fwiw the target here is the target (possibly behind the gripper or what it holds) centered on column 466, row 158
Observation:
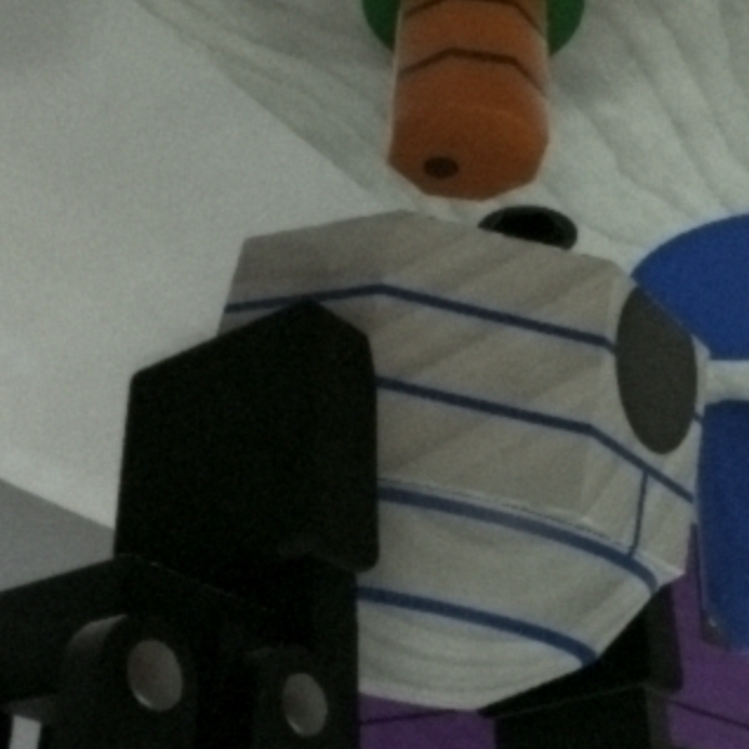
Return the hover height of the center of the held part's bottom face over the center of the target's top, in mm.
21 mm
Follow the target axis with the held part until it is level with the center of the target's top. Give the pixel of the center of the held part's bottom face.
[469, 135]
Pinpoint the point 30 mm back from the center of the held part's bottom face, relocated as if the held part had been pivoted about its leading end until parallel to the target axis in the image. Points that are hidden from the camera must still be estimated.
[460, 680]
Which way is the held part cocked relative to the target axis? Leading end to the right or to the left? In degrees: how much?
right, 9°
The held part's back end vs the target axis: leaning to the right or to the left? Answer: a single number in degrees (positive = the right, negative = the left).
-9
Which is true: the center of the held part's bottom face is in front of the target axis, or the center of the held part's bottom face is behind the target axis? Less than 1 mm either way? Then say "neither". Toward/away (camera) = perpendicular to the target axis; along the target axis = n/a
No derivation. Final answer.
in front
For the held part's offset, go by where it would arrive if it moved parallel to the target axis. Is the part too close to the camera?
Yes.
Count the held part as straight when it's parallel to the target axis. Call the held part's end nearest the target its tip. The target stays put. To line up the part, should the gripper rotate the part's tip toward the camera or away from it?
Rotate the tip 7° away from the camera.
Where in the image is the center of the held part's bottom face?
[465, 330]
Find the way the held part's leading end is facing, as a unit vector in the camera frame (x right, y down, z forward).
[0.15, -0.84, 0.52]
